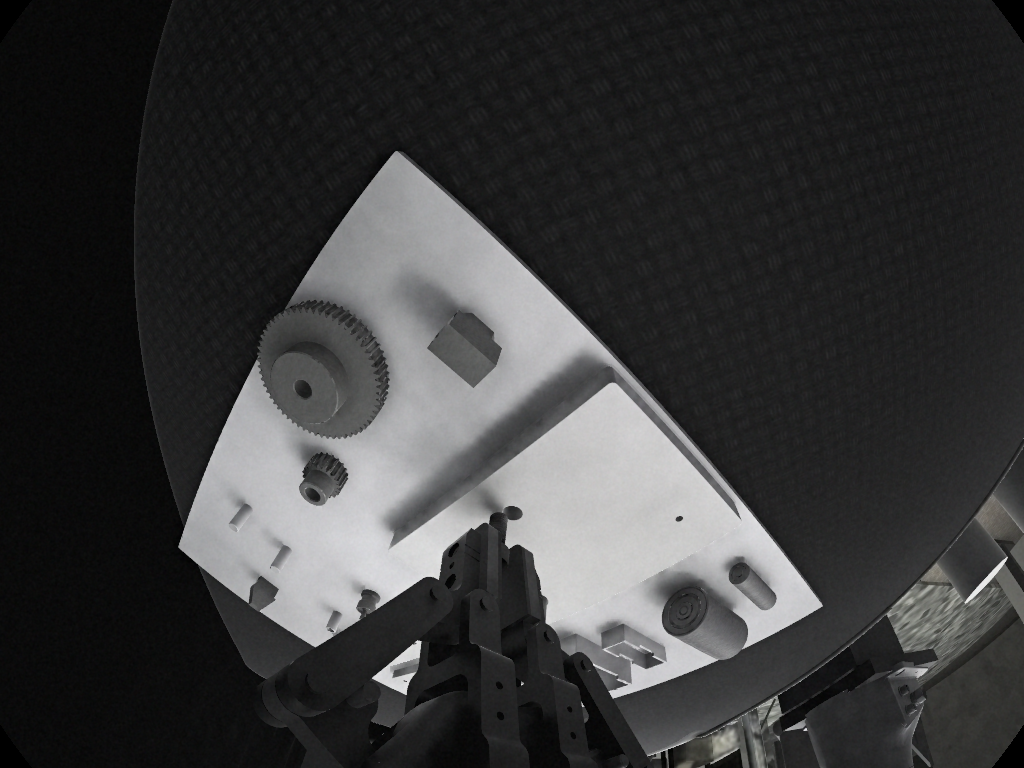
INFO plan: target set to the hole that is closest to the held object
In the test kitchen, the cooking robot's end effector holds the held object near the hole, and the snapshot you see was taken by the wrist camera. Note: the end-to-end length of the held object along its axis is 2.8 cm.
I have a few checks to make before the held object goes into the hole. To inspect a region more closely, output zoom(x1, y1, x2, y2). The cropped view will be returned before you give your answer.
zoom(450, 480, 550, 580)
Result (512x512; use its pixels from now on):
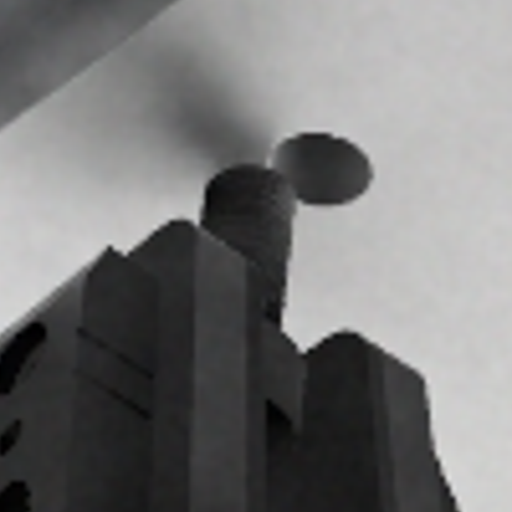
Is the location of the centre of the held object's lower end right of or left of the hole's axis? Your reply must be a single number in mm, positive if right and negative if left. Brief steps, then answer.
Leading end at [250, 195], hole at [319, 170]
Gap along the axis ≈ 3.5 mm
Pushed straight in, it lands at [255, 167]
Its miss has a component of 63.6 px left
Scale that way ≈ 11.45 px/mm
Offset = 63.6 / 11.45 = 5.6 mm
=> -5.6
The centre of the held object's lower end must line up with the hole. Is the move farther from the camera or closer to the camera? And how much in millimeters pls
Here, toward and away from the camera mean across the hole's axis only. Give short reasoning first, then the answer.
Leading end at [250, 195], hole at [319, 170]
Gap along the axis ≈ 3.5 mm
Pushed straight in, it lands at [255, 167]
Its miss has a component of 7.2 px farther from the camera
Scale that way ≈ 7.92 px/mm
Offset = 7.2 / 7.92 = 0.9 mm
=> closer, 0.9 mm
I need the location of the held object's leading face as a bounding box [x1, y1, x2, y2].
[204, 161, 296, 228]
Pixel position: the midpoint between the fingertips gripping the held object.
[217, 416]
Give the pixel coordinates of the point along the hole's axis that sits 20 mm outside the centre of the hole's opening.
[293, 341]
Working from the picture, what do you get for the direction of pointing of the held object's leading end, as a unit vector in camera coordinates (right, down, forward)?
[0.07, -0.41, 0.91]
